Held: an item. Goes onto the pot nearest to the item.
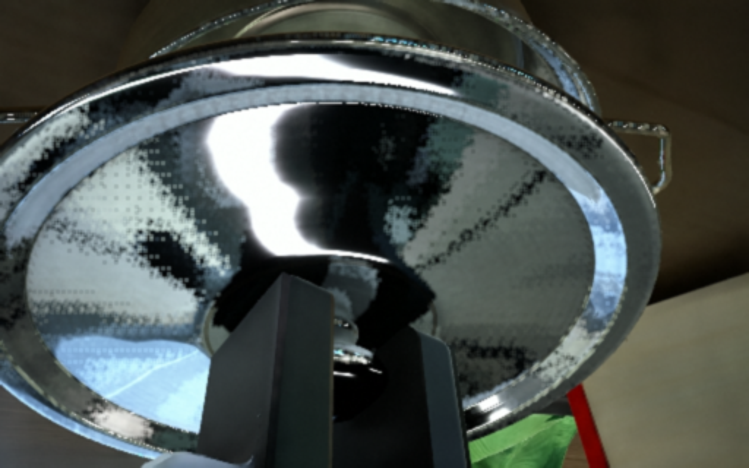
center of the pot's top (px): [349, 207]
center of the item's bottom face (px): [321, 318]
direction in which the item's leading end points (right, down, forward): [-0.10, -0.74, 0.66]
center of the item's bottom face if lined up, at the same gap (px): [372, 359]
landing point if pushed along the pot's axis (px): [302, 155]
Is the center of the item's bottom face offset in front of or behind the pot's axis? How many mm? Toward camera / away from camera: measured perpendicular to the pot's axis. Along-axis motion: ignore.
17 mm in front
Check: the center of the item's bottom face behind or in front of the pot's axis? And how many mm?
17 mm in front
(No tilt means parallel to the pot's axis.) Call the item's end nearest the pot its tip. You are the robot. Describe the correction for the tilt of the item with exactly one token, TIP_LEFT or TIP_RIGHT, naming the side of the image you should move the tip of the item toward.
TIP_LEFT
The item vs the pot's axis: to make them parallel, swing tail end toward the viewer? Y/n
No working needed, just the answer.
no
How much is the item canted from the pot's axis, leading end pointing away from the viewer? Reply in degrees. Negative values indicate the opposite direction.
7
